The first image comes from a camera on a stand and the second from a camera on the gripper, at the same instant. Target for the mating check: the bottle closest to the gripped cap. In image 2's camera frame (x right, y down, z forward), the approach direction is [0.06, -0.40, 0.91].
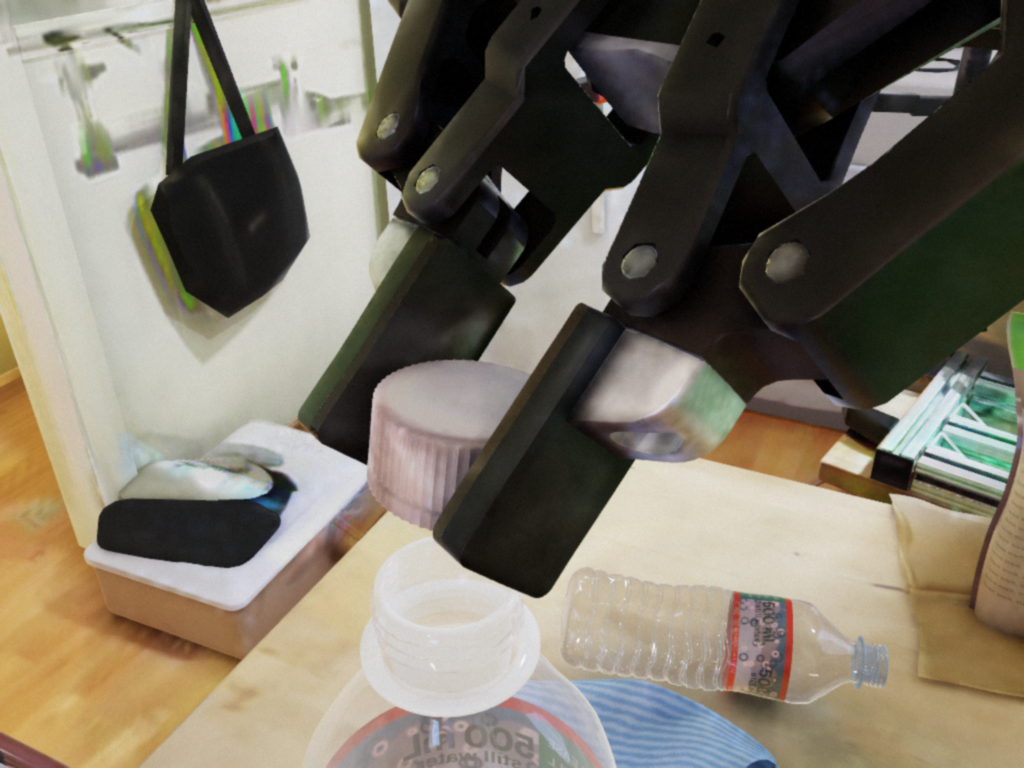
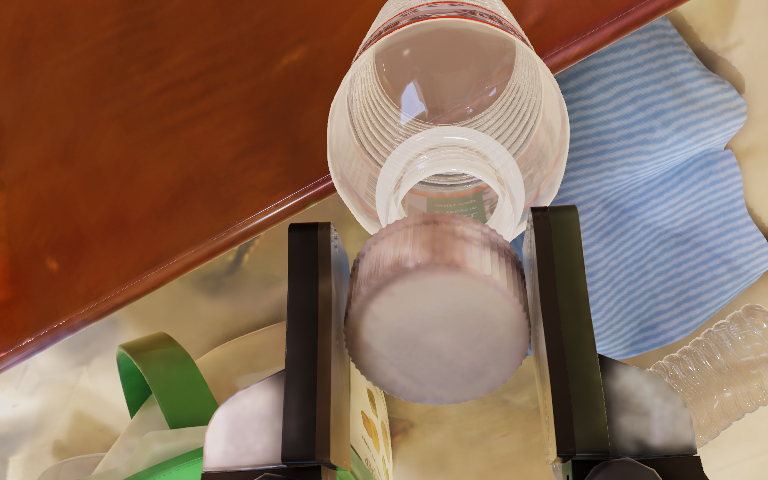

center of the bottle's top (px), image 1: (446, 580)
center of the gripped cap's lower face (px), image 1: (463, 481)
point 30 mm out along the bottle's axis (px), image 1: (436, 432)
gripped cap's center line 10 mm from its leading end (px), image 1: (469, 425)
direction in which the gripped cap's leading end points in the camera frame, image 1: [-0.10, 0.90, 0.43]
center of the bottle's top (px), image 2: (450, 224)
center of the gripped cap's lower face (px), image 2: (436, 285)
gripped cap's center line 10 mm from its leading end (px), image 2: (436, 321)
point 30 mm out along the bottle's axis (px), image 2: (454, 294)
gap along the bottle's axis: 21 mm
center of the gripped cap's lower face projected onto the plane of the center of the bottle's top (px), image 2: (436, 236)
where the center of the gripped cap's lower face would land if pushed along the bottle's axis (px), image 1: (469, 583)

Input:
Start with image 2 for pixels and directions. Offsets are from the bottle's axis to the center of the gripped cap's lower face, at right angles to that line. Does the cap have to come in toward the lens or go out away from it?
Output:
in

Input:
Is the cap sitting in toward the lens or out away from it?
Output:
out

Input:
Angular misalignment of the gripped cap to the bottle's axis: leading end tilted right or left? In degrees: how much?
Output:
1 deg right

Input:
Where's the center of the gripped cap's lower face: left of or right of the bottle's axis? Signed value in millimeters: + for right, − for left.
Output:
-3

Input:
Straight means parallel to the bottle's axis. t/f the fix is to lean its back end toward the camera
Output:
true

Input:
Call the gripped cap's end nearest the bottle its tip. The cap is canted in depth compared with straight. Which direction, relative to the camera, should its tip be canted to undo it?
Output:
Away from the camera

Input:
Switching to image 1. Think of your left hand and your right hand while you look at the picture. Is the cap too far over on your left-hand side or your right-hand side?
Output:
It's too far over on the right-hand side.
